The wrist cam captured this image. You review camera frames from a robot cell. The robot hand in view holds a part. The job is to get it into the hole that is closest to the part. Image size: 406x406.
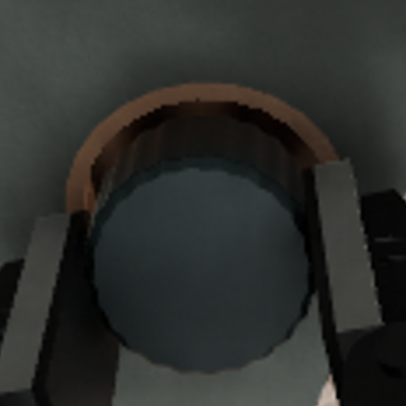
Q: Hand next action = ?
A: Swing the part's tail end 11 degrees away from the viewer, pivoting on its leading end. Then push it straight in.
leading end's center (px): (206, 220)
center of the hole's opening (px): (207, 208)
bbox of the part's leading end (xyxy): [95, 113, 317, 323]
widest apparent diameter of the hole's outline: 247 px
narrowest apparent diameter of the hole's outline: 209 px
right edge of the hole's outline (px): (331, 211)
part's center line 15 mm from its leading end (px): (200, 271)
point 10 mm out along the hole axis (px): (206, 251)
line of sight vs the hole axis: 35 degrees
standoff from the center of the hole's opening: 3.3 mm
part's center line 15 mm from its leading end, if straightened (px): (203, 290)
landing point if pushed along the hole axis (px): (206, 206)
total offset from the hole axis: 0.4 mm
